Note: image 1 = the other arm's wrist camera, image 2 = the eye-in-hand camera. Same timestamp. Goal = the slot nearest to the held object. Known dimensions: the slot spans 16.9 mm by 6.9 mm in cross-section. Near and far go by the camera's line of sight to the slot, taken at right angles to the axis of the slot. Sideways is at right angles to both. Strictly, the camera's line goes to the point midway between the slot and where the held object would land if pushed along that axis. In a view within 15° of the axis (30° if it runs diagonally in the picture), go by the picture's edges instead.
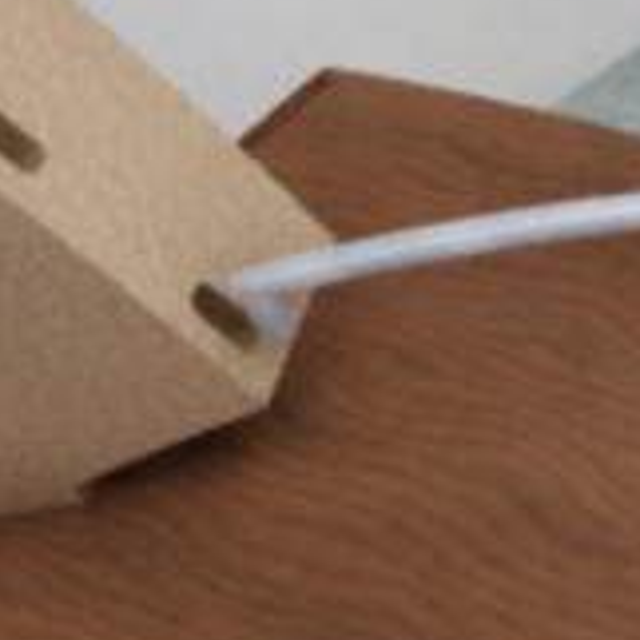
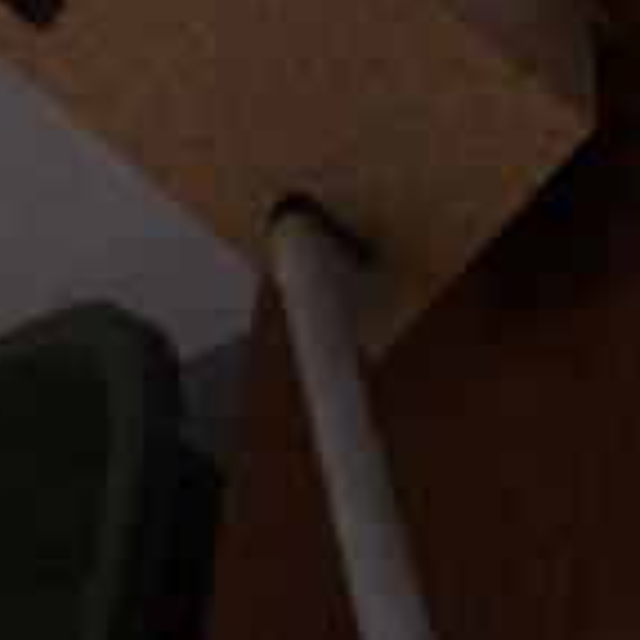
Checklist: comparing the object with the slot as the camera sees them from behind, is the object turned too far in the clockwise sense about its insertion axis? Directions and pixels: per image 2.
Yes
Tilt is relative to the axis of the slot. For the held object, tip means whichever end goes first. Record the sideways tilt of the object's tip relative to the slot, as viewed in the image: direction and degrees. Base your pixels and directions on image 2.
Left, 14°
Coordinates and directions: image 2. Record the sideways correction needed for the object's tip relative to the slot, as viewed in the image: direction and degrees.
Right, 14°
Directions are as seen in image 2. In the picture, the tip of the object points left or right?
left
